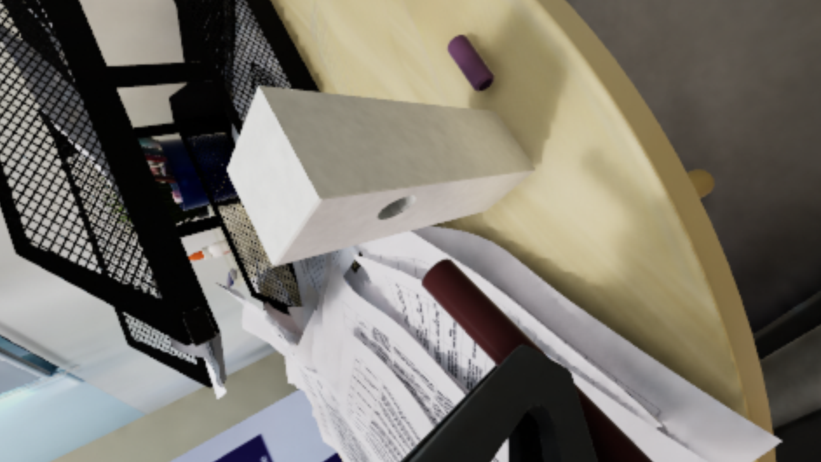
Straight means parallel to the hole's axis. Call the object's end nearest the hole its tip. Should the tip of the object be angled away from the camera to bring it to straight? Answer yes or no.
no

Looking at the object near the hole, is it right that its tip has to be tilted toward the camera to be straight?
Yes

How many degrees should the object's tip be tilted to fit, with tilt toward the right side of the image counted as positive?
13°

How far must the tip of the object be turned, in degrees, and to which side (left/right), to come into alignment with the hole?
13 degrees, right

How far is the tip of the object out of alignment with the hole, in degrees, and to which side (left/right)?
13 degrees, left

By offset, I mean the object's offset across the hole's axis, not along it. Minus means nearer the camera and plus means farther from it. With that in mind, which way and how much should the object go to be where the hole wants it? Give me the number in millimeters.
+6.9 mm

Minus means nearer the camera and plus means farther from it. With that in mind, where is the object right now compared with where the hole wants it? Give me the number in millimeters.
-6.9 mm
